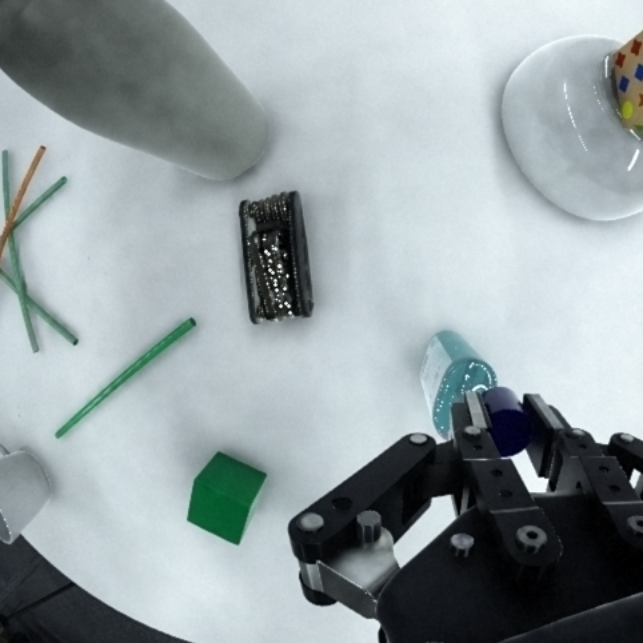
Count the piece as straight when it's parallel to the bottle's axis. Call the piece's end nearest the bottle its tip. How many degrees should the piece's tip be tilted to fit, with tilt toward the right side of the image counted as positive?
-7°

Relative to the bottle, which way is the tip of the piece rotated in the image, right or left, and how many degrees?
Right, 7 degrees

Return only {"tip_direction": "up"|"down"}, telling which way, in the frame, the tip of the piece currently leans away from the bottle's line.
{"tip_direction": "up"}

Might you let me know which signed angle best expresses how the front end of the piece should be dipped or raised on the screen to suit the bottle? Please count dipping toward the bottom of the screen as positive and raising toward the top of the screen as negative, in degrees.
+3°

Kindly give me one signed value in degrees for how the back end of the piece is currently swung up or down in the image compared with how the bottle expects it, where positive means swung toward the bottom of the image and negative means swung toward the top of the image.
+3°

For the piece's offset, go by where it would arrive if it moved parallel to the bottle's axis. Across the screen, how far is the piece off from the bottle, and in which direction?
11 mm to the right

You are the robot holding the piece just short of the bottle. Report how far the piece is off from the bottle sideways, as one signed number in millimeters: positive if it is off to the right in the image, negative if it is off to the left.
+11 mm

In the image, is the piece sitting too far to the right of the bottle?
Yes

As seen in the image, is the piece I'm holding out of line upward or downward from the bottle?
upward

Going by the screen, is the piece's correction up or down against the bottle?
The correction is down on the screen.

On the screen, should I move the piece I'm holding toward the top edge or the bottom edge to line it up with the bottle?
bottom
